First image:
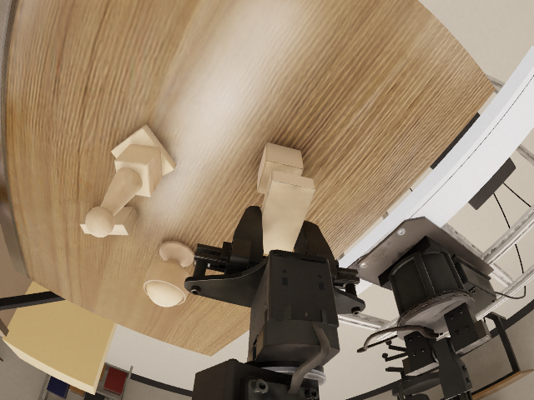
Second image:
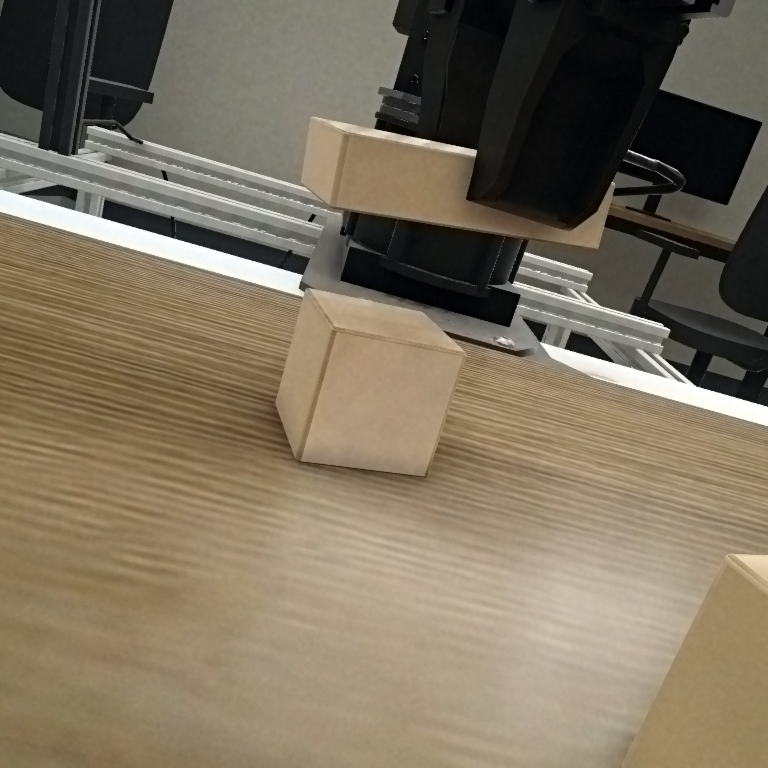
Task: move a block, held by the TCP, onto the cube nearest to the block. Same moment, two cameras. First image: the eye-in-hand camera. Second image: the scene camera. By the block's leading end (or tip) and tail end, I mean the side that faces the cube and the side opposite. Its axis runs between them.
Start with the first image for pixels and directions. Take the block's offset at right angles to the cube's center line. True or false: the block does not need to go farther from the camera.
True
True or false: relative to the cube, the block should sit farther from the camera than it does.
False
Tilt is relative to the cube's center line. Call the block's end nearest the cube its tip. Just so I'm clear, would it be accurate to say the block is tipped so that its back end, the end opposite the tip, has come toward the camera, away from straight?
Yes
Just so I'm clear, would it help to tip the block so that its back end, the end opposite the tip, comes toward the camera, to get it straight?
No
